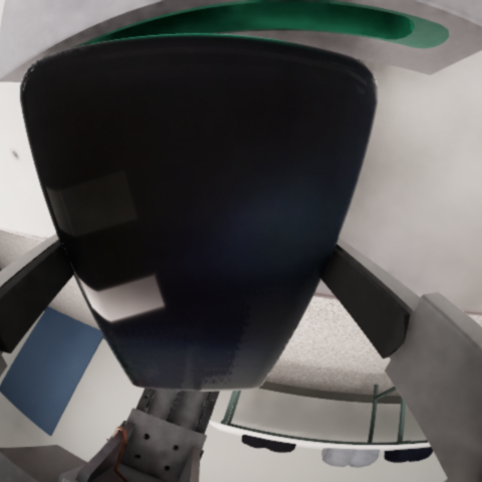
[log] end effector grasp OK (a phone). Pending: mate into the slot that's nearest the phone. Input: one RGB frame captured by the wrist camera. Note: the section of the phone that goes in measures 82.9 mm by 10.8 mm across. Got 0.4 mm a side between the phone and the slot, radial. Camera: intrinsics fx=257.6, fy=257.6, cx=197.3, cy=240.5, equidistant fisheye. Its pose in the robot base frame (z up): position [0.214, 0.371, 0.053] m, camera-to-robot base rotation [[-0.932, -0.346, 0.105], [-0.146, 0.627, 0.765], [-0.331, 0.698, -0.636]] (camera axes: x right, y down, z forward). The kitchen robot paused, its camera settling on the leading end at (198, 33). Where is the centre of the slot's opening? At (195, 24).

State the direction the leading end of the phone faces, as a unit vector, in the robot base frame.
[0.20, -0.97, -0.14]
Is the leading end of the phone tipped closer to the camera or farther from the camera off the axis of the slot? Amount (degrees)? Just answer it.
Closer, 17°
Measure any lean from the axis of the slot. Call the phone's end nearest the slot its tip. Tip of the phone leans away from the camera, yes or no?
No
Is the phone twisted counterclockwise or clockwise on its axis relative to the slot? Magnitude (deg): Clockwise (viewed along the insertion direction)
Clockwise, 21°
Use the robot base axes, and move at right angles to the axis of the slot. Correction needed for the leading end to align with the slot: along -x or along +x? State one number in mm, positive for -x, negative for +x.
-0.4
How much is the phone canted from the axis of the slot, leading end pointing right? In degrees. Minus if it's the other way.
1
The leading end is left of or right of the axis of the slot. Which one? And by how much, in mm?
Right, 0.6 mm
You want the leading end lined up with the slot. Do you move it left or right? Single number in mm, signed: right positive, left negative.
-0.6
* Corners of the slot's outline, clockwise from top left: (40, 66), (423, 21), (402, 42), (71, 70)
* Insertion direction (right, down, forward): [-0.01, -0.93, -0.37]
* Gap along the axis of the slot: 2.1 mm
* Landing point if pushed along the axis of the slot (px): (198, 25)
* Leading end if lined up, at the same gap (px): (195, 32)
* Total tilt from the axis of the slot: 17°
